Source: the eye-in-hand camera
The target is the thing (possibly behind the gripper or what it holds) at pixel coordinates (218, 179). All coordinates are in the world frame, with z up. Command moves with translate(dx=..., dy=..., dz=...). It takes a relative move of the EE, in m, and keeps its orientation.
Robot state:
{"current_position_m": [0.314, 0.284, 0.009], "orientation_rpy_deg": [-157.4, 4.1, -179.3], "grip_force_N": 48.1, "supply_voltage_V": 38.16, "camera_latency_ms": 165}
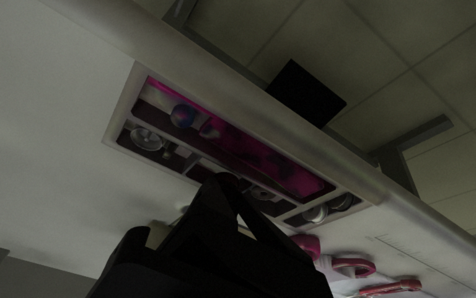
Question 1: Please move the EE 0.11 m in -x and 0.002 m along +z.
translate(dx=-0.110, dy=0.000, dz=0.002)
